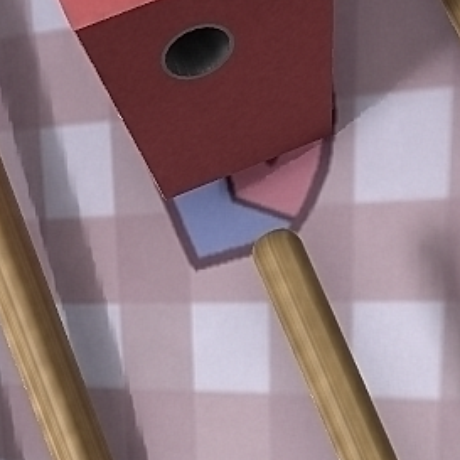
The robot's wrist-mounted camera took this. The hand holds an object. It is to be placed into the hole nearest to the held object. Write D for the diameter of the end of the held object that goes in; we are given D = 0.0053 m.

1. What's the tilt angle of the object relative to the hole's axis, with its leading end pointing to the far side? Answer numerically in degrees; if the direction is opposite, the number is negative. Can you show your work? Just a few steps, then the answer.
If it were straight, the object would be seen about 70° from end-on
It's seen about 71° from end-on
Its tail end leans 71 - 70 = 1° to the far side, so its leading end points to the near side
Answer: -1
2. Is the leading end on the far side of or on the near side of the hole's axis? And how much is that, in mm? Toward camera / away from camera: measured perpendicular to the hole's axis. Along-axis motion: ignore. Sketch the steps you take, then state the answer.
Leading end at [271, 237], hole at [198, 52]
Gap along the axis ≈ 16.8 mm
Pushed straight in, it lands at [202, 75]
Its miss has a component of 22.0 px to the far side
Scale that way ≈ 6.61 px/mm
Offset = 22.0 / 6.61 = 3.3 mm
Answer: far side, 3.3 mm
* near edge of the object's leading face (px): [268, 228]
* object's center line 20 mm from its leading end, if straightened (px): [351, 424]
